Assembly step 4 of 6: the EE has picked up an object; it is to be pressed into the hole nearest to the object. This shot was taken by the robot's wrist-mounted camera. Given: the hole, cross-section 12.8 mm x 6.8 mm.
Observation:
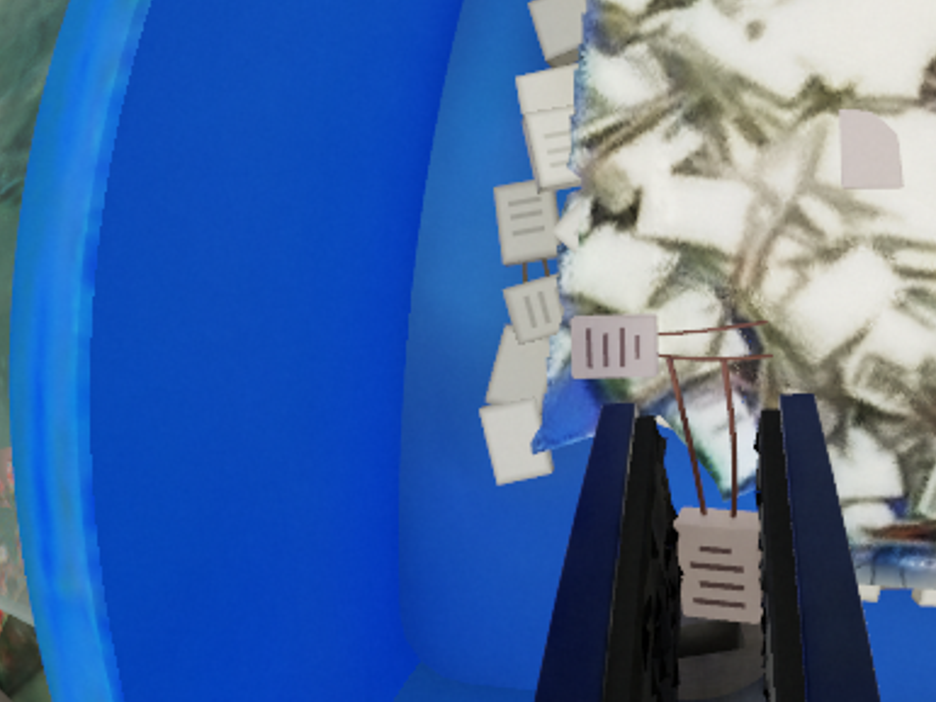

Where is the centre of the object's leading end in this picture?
[724, 611]
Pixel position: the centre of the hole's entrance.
[695, 639]
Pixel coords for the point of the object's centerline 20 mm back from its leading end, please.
[715, 477]
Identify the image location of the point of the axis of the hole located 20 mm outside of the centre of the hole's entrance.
[680, 506]
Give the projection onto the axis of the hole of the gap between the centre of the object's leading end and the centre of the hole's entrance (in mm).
3.1 mm
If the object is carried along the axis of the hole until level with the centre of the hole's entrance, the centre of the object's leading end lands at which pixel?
[726, 629]
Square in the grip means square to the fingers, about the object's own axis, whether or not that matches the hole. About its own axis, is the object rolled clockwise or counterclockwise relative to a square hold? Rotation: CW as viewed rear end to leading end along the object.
Clockwise
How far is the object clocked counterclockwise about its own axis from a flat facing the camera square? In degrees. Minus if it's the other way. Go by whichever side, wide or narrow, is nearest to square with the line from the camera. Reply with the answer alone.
-16
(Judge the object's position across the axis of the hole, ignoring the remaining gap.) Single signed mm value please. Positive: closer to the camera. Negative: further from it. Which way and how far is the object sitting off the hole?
-1.6
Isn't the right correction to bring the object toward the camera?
Yes
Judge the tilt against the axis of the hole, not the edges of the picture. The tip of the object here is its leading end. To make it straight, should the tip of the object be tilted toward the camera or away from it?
The tip should be tilted 3° toward the camera.
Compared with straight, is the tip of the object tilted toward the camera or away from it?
The tip is tilted 3° away from the camera.
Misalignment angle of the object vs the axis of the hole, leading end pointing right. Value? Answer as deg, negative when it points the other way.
0
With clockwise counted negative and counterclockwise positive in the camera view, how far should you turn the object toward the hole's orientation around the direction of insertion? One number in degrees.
+23°
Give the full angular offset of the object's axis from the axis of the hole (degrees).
3°
